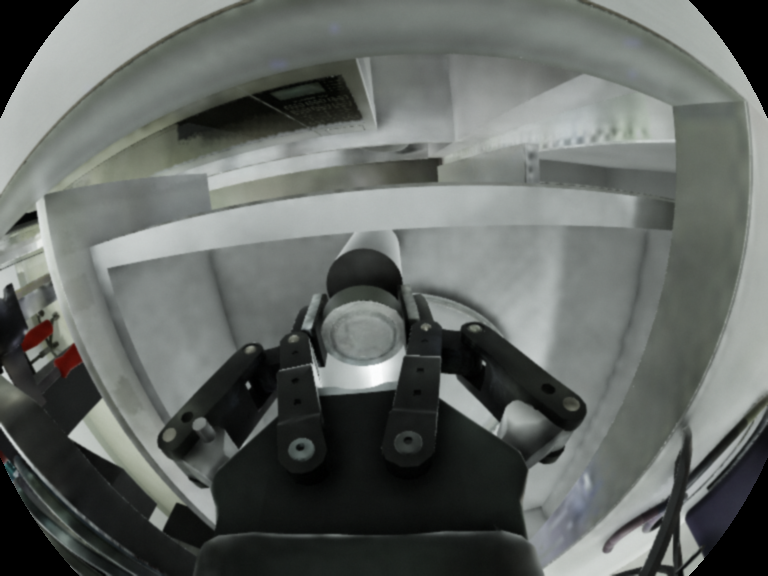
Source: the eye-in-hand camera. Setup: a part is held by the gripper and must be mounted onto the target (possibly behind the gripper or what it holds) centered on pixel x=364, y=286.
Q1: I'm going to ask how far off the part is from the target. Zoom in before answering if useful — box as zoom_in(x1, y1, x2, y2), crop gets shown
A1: zoom_in(250, 200, 440, 390)
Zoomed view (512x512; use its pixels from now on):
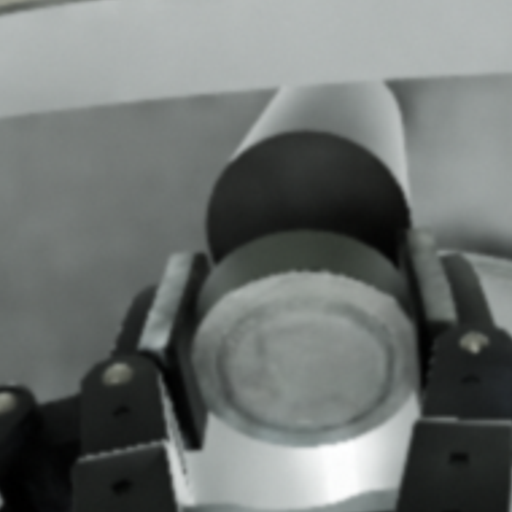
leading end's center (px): [304, 322]
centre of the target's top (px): [307, 232]
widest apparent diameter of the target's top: 208 px
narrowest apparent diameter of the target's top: 193 px
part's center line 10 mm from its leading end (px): [305, 358]
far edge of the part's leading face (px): [284, 399]
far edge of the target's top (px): [288, 322]
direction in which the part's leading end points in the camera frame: [-0.08, -0.54, 0.84]
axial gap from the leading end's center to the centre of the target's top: 13 mm
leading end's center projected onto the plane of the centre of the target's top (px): [310, 293]
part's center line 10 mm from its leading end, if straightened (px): [299, 349]

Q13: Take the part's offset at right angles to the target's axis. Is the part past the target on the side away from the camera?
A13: Yes

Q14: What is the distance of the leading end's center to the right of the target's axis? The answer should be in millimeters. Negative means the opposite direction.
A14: 3

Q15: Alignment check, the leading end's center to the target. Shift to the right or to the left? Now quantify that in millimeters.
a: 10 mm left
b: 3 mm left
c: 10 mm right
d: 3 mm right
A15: b

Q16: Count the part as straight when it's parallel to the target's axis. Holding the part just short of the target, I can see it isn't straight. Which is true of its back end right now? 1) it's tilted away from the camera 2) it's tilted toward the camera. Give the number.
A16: 1

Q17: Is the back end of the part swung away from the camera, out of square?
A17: Yes

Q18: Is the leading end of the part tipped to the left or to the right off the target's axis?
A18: left

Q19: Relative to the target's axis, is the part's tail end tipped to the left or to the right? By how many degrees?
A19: right, 8.4 degrees
